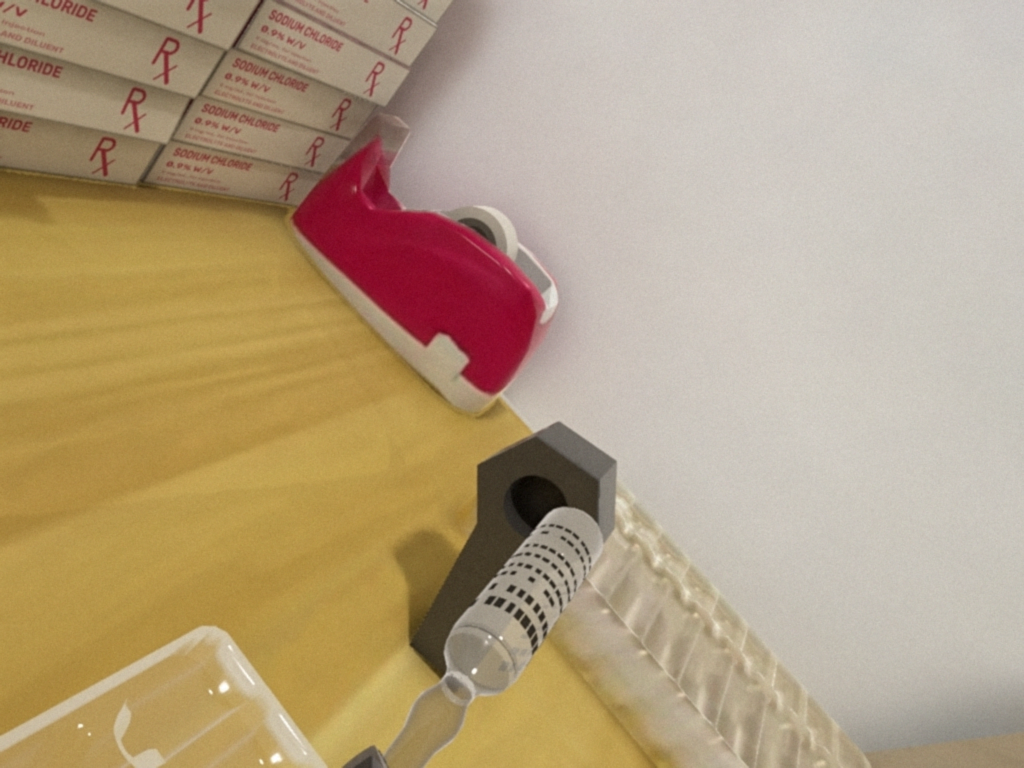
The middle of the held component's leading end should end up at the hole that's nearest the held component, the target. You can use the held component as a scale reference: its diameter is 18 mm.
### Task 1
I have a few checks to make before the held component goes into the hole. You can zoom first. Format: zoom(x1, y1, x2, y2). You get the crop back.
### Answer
zoom(450, 440, 730, 720)
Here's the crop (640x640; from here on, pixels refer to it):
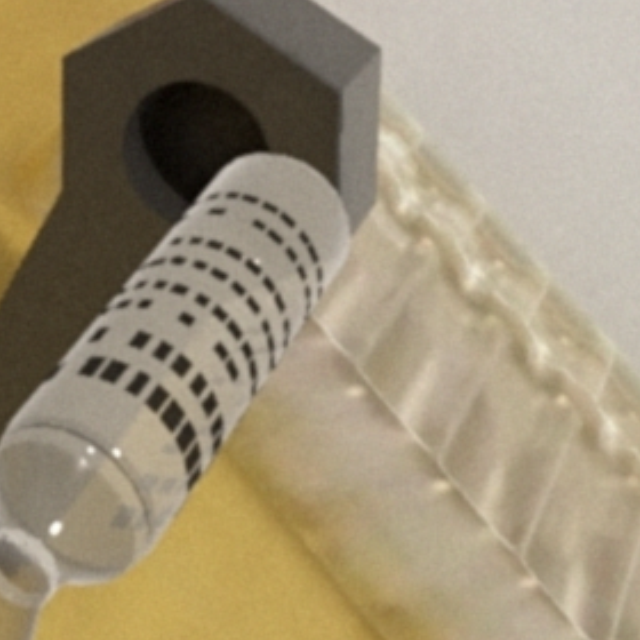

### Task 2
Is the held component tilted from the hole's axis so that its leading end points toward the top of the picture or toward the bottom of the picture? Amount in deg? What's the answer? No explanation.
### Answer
Up, 12.6°

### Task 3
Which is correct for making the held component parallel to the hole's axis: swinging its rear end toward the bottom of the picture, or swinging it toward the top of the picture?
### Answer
Up

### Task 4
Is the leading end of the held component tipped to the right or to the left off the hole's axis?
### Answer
Right

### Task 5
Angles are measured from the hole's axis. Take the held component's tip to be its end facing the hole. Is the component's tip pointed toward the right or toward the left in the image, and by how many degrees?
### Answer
Toward the right, 6.8°

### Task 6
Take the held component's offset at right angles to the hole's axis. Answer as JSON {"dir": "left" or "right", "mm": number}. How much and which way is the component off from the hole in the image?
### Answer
{"dir": "right", "mm": 14.0}

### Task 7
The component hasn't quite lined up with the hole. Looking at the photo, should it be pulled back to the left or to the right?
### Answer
It should be pulled back to the left.

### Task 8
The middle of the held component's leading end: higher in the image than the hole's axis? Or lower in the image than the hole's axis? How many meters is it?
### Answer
Lower, 0.0028 m

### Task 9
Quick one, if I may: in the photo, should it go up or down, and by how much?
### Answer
Up, 2.8 mm
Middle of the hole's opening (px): (195, 156)
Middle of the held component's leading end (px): (284, 213)
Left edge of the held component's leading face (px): (216, 199)
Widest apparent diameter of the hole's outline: 158 px
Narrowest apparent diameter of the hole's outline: 140 px
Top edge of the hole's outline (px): (195, 81)
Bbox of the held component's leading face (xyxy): [217, 148, 354, 277]
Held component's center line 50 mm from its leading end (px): (80, 485)
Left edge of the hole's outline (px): (122, 147)
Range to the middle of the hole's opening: 22.1 cm
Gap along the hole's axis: 0.0079 m
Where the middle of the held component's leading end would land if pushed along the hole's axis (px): (302, 192)
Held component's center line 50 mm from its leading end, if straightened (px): (132, 396)
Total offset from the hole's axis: 0.0143 m
